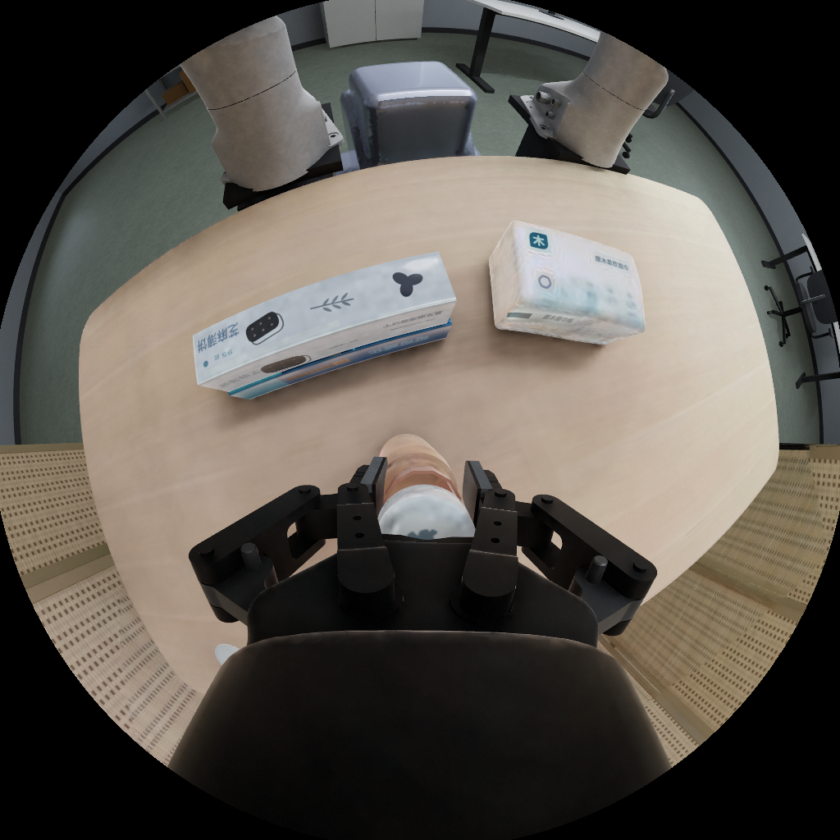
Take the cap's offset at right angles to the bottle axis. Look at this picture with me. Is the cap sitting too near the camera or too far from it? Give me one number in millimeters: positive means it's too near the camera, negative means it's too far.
-8.4 mm
